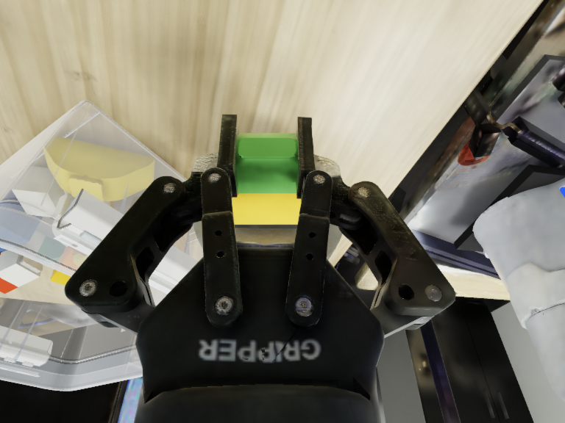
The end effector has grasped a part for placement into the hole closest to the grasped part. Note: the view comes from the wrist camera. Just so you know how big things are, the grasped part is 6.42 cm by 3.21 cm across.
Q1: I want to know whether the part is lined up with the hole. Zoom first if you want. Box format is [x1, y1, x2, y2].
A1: [140, 90, 320, 270]
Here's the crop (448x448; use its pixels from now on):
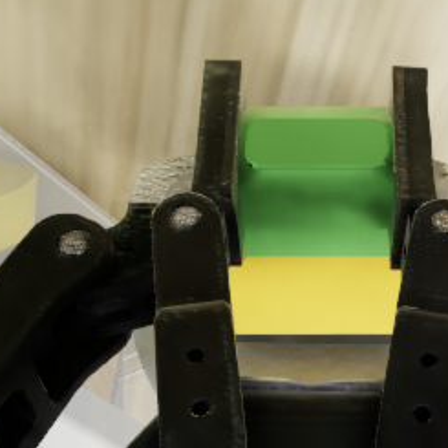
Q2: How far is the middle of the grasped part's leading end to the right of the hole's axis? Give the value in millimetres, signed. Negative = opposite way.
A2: 0
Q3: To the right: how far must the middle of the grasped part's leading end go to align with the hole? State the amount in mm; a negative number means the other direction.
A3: 0
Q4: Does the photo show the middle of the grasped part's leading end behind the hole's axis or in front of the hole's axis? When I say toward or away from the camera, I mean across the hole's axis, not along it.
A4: In front
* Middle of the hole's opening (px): (322, 290)
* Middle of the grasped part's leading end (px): (322, 279)
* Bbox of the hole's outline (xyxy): [207, 238, 434, 345]
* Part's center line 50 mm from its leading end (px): (318, 190)
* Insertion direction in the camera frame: [-0.03, 0.37, 0.93]
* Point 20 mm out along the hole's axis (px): (322, 262)
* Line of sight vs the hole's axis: 22.3°
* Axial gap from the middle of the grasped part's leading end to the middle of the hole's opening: 15 mm
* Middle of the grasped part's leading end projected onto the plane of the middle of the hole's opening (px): (322, 299)
